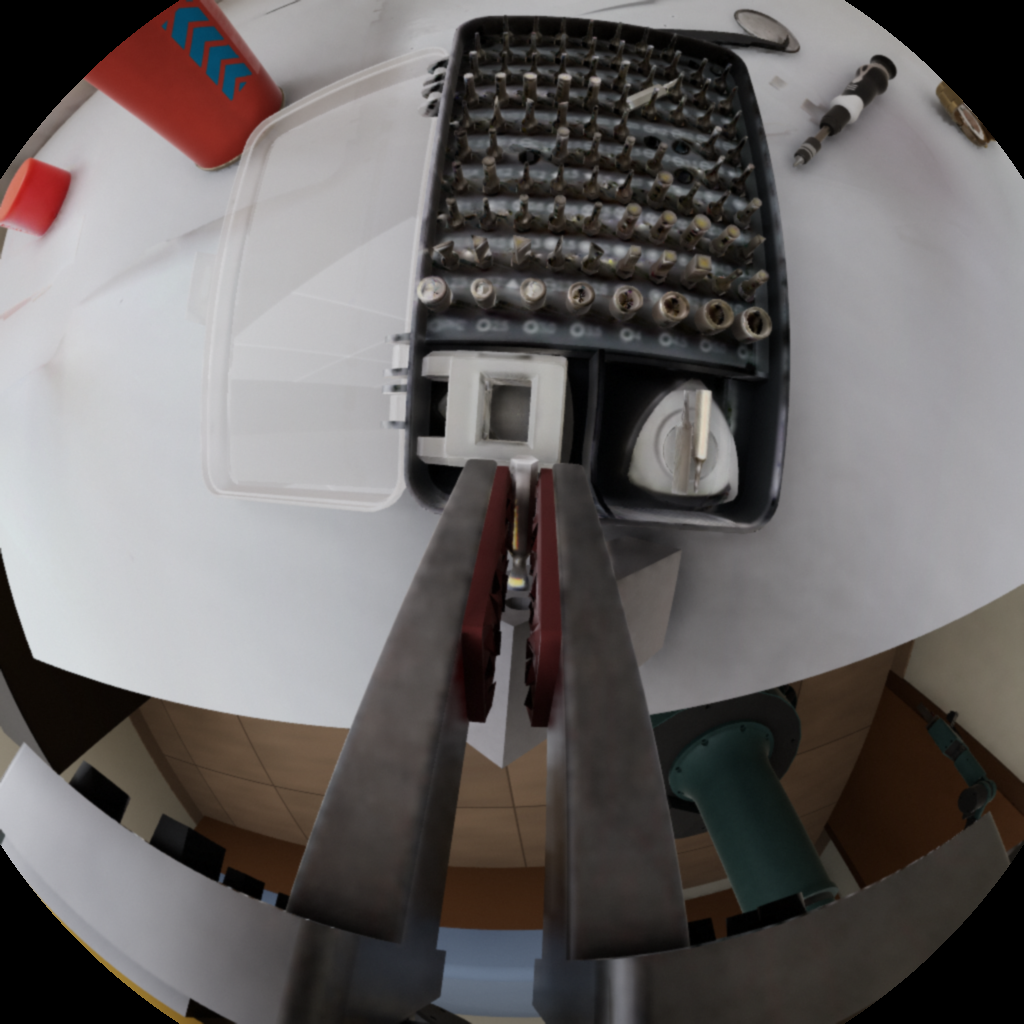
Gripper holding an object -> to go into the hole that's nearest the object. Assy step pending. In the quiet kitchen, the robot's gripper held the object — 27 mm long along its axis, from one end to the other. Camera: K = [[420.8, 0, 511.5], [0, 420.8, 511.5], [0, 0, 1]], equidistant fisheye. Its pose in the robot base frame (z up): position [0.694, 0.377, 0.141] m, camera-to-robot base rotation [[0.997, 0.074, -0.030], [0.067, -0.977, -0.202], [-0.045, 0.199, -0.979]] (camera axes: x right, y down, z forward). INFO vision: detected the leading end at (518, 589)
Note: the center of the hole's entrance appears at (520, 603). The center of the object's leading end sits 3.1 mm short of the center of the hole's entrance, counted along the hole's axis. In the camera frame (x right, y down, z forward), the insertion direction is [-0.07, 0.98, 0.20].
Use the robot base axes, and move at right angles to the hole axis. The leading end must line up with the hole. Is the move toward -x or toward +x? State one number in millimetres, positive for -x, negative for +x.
-0.6

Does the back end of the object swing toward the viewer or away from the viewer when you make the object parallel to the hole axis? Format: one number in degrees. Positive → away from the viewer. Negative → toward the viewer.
16.8

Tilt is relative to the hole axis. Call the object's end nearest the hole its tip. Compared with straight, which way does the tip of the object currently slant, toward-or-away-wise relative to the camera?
Away from the camera

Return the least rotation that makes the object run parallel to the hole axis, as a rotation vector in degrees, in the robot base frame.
[-17, 0, -1]

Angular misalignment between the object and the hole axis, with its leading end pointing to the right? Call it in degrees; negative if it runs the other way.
1.0
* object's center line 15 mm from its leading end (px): (521, 523)
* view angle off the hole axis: 66.0°
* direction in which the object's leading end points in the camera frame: [-0.03, 0.88, 0.48]
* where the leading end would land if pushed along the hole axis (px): (517, 604)
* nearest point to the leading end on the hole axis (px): (521, 589)
